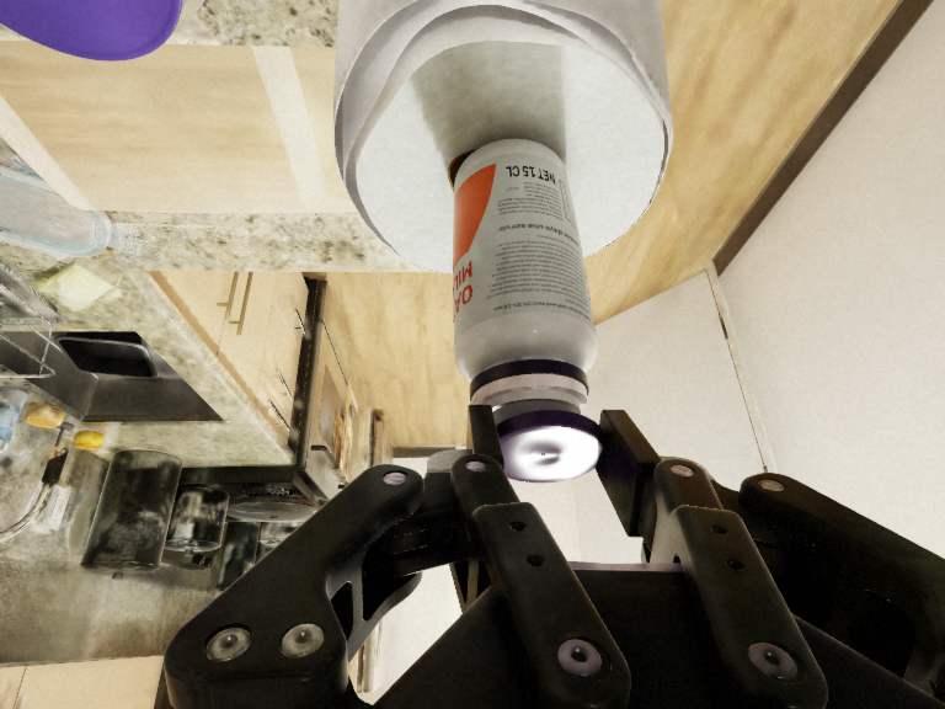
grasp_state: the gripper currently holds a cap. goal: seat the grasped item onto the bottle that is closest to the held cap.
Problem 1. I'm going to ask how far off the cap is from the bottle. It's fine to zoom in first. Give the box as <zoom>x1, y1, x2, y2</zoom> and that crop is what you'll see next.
<zoom>390, 320, 600, 530</zoom>
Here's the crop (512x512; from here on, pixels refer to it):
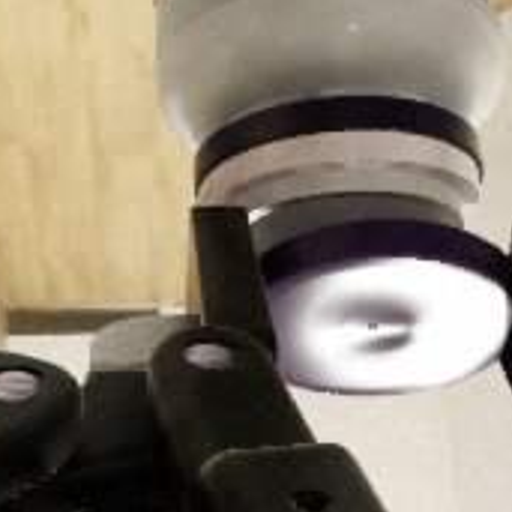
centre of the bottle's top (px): (342, 238)
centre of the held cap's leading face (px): (375, 298)
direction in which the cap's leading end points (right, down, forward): [0.00, -0.77, 0.64]
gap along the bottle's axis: 8.0 mm
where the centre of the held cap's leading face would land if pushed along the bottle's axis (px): (369, 241)
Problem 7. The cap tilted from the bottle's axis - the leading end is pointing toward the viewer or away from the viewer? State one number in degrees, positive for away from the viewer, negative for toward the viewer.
12
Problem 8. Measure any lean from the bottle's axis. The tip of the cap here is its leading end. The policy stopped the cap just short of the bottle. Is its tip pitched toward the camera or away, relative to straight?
Its tip is pitched away from the camera.
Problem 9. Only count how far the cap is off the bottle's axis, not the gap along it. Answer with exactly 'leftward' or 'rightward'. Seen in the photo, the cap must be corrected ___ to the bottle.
leftward
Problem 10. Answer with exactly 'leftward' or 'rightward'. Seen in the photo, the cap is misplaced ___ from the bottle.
rightward
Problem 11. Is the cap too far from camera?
Yes
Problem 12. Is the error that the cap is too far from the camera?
Yes
